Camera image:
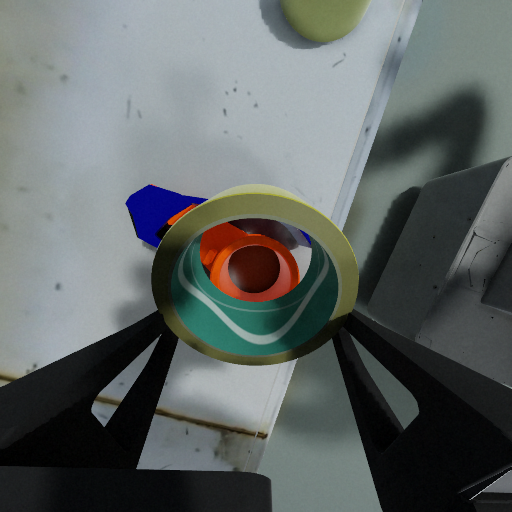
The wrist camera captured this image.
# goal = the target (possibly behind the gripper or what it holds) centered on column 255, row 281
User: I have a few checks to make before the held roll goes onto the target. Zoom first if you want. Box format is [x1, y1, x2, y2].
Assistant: [180, 150, 400, 370]
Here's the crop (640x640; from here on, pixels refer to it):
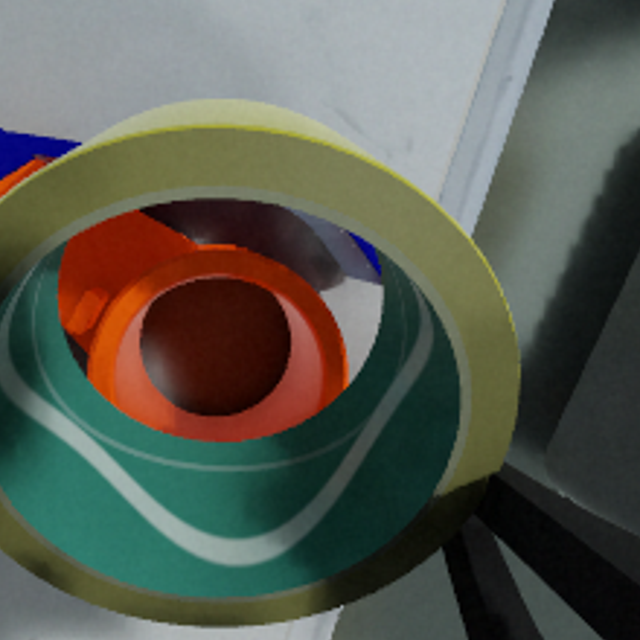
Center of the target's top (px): (219, 381)
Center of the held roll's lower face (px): (219, 312)
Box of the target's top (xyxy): [88, 251, 347, 504]
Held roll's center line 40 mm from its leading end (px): (217, 415)
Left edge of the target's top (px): (87, 382)
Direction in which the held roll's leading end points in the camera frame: [0.01, -0.42, 0.91]
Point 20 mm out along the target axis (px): (220, 402)
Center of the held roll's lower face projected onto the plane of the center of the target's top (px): (217, 301)
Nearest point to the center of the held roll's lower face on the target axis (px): (221, 405)
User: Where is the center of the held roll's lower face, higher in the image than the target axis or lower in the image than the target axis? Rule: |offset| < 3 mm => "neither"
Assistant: Higher
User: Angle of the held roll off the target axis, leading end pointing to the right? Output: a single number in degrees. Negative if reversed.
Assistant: +1.9
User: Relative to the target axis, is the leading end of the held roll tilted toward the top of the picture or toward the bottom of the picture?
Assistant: Up
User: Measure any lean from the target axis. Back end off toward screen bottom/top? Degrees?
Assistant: Toward screen bottom, 17.9°
